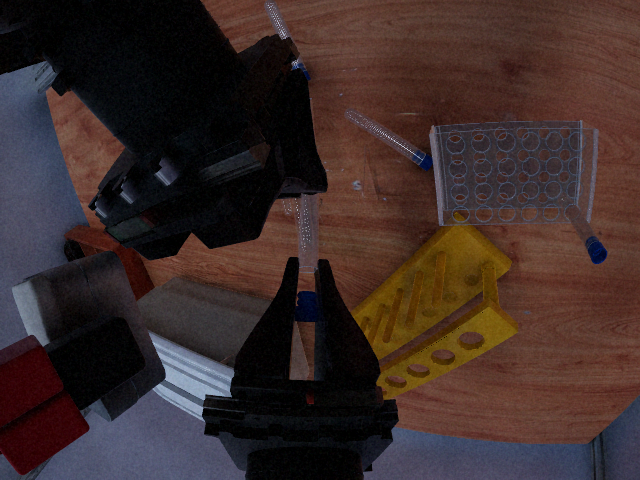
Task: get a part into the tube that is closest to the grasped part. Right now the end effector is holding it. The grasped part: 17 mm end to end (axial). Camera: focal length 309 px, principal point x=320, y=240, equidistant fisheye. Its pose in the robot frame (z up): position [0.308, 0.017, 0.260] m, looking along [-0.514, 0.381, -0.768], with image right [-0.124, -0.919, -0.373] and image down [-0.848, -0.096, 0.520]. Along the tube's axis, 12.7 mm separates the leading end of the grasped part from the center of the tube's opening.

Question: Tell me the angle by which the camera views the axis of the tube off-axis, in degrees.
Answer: 73 degrees

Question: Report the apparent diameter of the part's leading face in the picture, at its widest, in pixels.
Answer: 19 px

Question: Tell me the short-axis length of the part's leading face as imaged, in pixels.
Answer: 2 px

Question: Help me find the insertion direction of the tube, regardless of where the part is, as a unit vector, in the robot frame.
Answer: [0.58, 0.23, -0.78]

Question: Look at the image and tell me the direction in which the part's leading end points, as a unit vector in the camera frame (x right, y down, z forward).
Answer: [0.02, -0.96, 0.29]

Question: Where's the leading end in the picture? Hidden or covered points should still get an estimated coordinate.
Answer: x=307, y=292

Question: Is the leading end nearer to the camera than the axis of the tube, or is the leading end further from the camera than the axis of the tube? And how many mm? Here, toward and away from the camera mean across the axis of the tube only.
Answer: further, 1.6 mm

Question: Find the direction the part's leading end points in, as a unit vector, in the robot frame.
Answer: [0.66, 0.18, -0.73]

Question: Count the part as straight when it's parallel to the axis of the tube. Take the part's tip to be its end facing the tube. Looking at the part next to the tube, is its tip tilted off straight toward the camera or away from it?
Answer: Its tip is tilted off toward the camera.

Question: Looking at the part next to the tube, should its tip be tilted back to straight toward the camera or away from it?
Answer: Its tip should be tilted back away from the camera.

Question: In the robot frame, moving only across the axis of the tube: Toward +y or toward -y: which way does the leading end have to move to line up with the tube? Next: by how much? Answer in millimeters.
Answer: -y, 0.7 mm

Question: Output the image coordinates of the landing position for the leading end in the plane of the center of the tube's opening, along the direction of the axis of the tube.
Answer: x=307, y=270

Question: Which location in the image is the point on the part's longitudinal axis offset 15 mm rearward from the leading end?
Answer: x=306, y=318

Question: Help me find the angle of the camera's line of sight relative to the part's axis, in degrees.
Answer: 83 degrees

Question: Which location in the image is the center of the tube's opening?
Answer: x=307, y=269

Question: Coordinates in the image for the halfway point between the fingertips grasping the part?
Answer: x=307, y=276
